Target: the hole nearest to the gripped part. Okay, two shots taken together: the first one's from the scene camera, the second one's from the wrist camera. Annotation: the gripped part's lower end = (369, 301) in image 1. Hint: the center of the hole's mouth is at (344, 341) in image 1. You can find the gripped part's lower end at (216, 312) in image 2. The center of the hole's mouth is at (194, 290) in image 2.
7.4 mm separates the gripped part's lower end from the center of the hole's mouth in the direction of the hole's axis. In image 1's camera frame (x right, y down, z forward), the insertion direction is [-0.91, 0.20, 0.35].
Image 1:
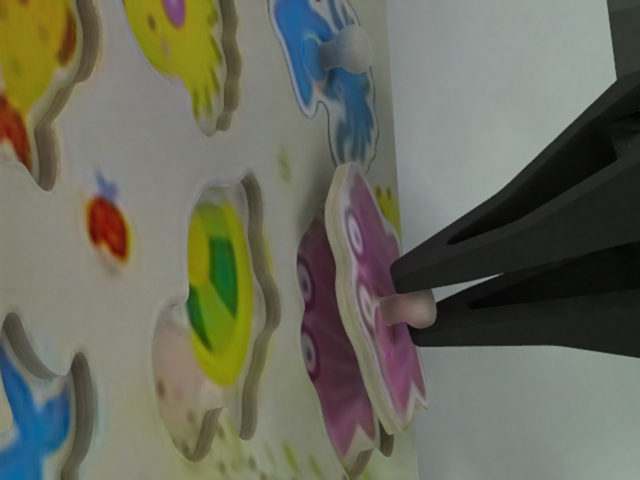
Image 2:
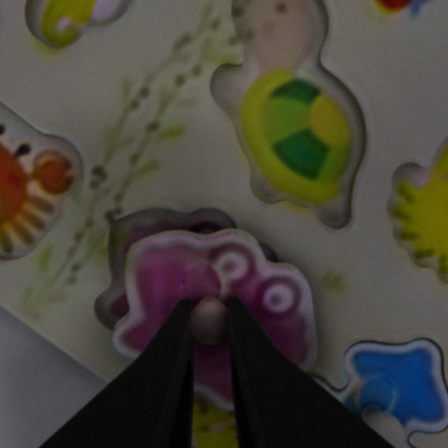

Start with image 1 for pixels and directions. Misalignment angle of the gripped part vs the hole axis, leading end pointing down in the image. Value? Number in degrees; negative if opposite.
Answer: 3
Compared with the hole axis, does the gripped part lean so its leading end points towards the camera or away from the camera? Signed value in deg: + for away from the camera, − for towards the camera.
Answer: -5
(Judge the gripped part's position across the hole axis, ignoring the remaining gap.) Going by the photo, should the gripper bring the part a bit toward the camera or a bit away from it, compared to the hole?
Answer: A bit toward the camera, 2.0 mm.
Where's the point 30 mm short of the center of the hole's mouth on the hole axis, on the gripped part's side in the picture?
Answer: (464, 317)
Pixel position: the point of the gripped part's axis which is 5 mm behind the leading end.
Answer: (389, 296)
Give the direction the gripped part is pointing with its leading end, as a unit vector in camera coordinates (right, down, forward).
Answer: [-0.93, 0.25, 0.27]
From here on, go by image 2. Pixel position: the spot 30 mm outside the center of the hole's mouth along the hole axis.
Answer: (190, 332)
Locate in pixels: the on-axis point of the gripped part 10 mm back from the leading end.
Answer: (218, 330)
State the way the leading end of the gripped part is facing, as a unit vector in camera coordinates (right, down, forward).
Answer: [-0.04, -0.19, 0.98]
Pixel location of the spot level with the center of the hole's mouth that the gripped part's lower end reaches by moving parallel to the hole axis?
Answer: (216, 303)
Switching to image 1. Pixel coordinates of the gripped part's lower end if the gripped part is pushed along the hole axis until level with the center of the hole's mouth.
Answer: (340, 307)
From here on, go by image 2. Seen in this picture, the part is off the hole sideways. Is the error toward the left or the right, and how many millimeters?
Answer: Toward the right, 7.1 mm
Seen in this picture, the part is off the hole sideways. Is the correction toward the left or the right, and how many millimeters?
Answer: Toward the left, 7.1 mm
